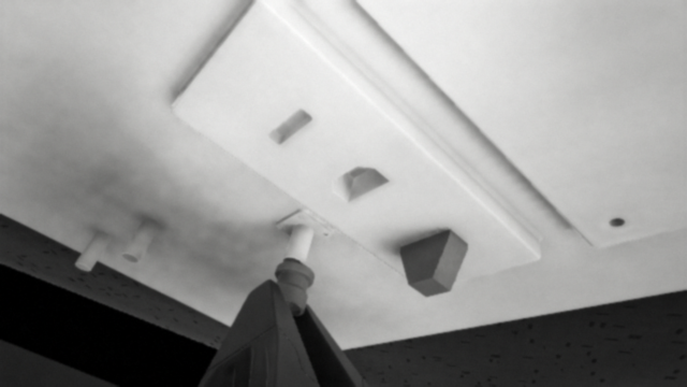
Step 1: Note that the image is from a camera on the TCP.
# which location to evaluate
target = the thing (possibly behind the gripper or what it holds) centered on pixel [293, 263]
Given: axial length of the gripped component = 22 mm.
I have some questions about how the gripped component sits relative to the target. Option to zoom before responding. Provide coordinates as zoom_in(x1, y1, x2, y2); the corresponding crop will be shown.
zoom_in(220, 230, 330, 340)
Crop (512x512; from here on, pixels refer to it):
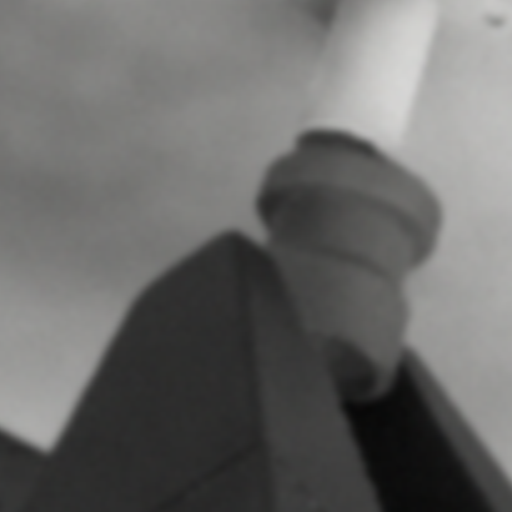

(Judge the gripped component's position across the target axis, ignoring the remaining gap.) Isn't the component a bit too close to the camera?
No

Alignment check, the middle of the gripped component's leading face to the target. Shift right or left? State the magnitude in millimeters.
Left, 2 mm

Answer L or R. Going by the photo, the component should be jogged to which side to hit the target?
L

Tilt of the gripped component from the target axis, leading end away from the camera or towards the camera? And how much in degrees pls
Away, 1 degree
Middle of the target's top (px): [342, 154]
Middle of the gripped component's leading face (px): [355, 193]
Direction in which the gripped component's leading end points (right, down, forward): [0.18, -0.75, 0.63]
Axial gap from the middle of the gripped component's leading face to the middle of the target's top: 2 mm
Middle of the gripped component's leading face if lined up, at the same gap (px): [335, 176]
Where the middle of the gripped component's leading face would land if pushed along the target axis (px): [362, 171]
